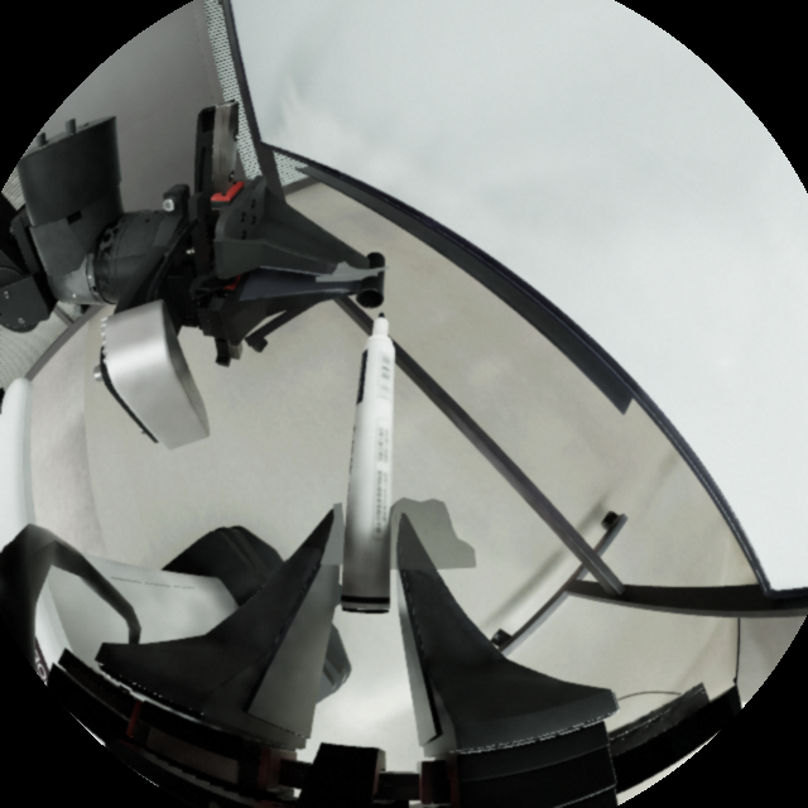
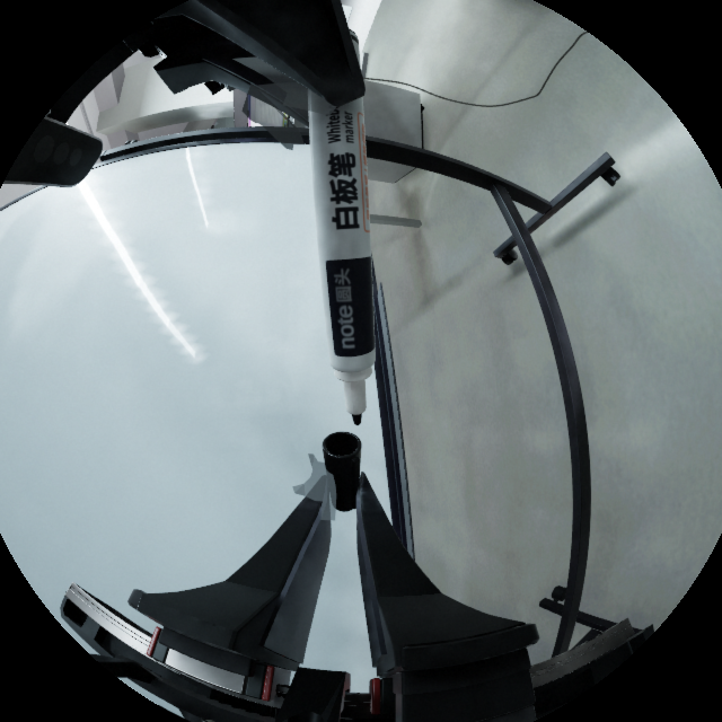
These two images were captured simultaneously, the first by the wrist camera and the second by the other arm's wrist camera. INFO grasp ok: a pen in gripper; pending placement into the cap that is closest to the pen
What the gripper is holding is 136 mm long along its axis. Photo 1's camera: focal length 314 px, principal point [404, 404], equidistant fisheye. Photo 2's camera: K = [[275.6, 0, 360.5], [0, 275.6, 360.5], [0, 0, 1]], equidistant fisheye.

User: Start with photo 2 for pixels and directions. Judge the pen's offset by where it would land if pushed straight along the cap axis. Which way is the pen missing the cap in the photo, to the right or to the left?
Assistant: It's missing it to the right.

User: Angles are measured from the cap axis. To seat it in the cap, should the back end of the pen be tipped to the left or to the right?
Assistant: right

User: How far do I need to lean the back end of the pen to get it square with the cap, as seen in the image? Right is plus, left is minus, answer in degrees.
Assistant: 4°

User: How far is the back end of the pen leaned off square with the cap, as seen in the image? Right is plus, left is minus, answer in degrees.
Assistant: -4°

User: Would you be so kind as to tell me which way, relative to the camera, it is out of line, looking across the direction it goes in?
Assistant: Away from the camera
